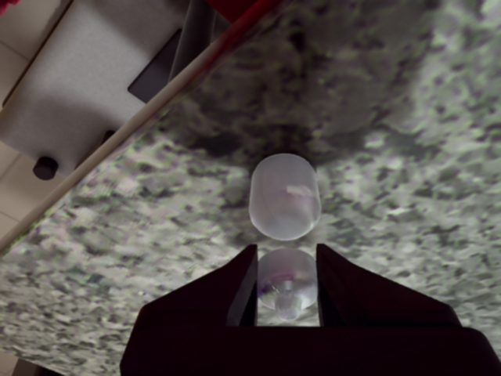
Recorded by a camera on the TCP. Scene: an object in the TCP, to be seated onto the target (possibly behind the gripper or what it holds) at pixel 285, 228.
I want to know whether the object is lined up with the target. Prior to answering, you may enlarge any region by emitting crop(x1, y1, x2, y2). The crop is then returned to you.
crop(200, 186, 390, 376)
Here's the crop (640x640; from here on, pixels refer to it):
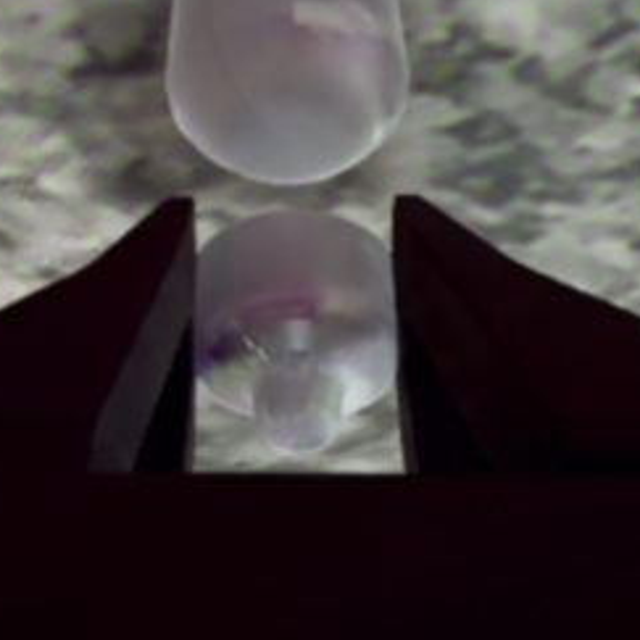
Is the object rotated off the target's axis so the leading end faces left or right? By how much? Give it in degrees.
0°
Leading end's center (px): (293, 270)
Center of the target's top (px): (289, 143)
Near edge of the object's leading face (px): (291, 204)
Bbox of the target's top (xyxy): [217, 95, 360, 188]
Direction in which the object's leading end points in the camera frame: [0.03, -0.69, 0.72]
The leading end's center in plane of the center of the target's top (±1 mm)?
No
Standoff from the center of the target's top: 17.2 mm
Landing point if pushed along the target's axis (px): (289, 152)
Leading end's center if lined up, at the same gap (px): (293, 261)
